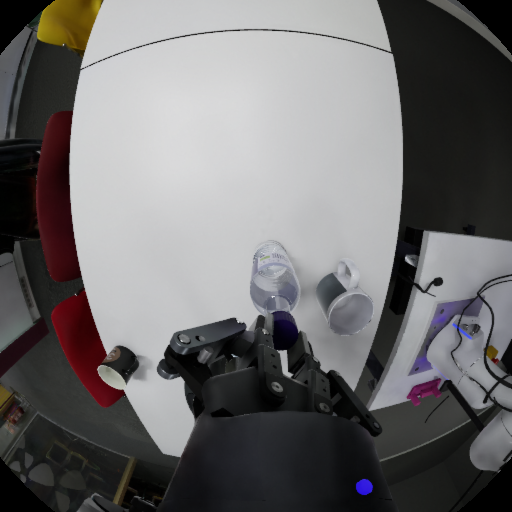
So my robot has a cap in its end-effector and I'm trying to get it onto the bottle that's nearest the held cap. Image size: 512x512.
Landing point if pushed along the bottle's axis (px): (277, 307)
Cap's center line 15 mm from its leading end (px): (280, 331)
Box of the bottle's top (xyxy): [263, 294, 292, 319]
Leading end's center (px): (279, 325)
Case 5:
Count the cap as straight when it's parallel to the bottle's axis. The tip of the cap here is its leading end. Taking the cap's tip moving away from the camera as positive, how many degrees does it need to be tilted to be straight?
-13°
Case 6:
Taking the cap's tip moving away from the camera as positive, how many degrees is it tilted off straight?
13°
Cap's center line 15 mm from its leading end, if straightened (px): (281, 334)
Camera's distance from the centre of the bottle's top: 24.2 cm
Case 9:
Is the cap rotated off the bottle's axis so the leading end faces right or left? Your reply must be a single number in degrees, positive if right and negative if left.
0
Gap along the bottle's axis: 33.9 mm
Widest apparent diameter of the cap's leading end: 32 px
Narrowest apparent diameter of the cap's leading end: 29 px
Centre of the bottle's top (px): (277, 307)
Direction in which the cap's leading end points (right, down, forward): [0.05, -0.07, 1.00]
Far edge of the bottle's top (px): (279, 319)
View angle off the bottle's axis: 30°
